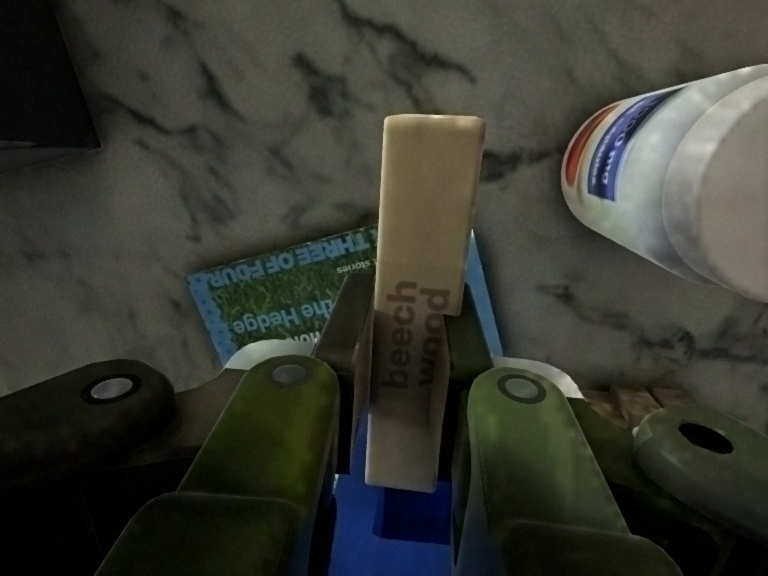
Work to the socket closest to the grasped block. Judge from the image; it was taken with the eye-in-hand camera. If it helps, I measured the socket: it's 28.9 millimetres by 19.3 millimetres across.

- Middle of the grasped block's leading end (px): (405, 449)
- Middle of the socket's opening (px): (418, 492)
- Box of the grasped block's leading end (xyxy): [364, 412, 439, 496]
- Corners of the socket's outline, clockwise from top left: (385, 451), (455, 457), (460, 546), (371, 536)
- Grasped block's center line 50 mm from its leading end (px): (417, 248)
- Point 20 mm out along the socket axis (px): (422, 422)
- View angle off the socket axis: 48°

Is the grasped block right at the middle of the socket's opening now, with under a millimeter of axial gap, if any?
No
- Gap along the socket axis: 12.4 mm
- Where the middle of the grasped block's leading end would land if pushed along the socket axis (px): (403, 491)
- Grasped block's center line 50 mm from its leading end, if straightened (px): (414, 243)

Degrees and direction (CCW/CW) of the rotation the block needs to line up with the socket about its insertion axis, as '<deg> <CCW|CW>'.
2 CCW

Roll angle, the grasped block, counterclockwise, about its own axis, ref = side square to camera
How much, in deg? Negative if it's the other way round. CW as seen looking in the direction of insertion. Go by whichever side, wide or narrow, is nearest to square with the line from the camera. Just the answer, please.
-3

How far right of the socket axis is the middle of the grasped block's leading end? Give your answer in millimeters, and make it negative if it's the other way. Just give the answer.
-3.6

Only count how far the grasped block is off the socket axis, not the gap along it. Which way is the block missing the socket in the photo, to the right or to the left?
It's missing it to the left.

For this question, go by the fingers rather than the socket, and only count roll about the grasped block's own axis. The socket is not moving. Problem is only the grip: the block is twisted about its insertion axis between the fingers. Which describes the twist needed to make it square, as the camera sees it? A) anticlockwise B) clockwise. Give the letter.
A

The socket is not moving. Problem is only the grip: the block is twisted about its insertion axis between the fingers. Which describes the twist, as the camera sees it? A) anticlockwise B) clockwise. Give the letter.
B

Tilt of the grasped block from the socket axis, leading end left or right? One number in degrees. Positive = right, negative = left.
-1

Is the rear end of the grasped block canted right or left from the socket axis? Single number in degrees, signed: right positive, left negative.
1

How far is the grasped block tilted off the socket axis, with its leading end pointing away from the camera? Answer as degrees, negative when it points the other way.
5

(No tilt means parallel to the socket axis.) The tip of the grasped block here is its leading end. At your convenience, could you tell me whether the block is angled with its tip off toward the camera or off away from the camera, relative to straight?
Away
